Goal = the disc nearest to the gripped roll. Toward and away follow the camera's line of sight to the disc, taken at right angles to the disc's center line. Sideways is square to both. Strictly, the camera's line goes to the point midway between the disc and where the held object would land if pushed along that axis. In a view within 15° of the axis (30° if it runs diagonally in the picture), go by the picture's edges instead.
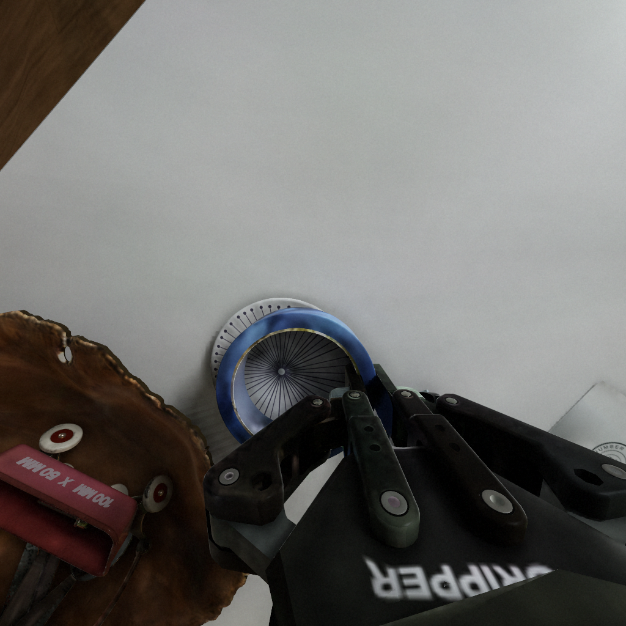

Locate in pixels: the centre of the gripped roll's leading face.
(298, 376)

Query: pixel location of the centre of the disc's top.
(281, 371)

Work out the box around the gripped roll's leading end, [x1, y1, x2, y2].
[228, 307, 367, 439]

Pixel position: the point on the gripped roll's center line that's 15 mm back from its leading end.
(297, 386)

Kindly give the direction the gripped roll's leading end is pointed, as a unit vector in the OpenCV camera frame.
[-0.01, -0.15, 0.99]

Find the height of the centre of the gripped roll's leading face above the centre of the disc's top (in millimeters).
4.7 mm

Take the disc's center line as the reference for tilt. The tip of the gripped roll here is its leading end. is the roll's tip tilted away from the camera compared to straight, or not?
yes

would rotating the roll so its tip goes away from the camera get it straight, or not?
no

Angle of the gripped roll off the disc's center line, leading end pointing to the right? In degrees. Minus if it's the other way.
-4

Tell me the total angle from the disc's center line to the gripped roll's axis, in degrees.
5 degrees
